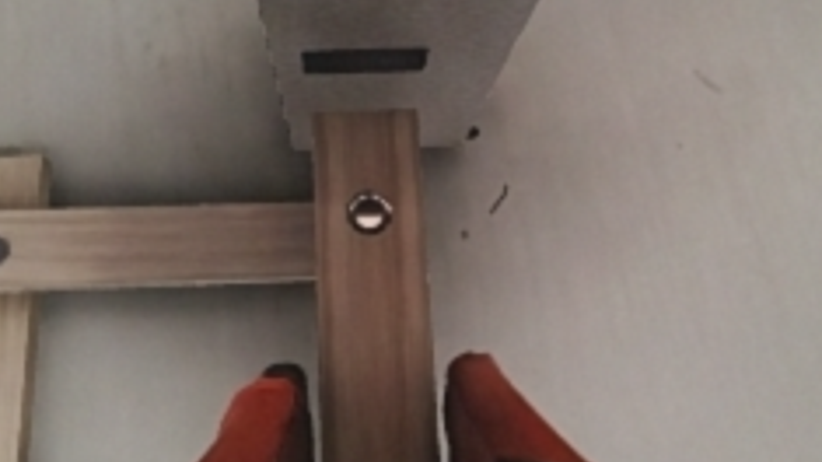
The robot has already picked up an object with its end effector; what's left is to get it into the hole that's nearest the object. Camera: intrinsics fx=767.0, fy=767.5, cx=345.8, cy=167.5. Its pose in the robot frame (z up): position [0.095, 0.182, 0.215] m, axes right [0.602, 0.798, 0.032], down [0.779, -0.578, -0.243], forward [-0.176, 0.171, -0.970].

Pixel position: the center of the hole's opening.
[364, 61]
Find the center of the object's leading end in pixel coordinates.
[364, 117]
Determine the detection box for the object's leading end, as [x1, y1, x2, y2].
[311, 107, 417, 125]
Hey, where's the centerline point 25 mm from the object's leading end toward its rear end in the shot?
[370, 258]
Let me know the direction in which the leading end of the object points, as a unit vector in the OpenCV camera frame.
[-0.04, -0.96, 0.27]
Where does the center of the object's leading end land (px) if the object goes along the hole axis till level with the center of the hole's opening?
[362, 68]
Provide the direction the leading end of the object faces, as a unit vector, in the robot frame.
[-0.82, 0.57, -0.03]
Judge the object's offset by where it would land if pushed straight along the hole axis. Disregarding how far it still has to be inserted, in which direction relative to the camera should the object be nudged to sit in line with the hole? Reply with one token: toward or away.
toward
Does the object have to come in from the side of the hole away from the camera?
Yes
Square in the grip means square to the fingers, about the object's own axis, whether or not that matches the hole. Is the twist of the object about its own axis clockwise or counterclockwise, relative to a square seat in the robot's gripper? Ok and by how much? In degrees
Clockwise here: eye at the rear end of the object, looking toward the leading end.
2 degrees clockwise
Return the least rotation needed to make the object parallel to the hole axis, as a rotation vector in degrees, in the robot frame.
[1, 1, 0]
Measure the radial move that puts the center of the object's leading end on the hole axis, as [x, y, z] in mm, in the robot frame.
[0.2, 0.2, 3.3]
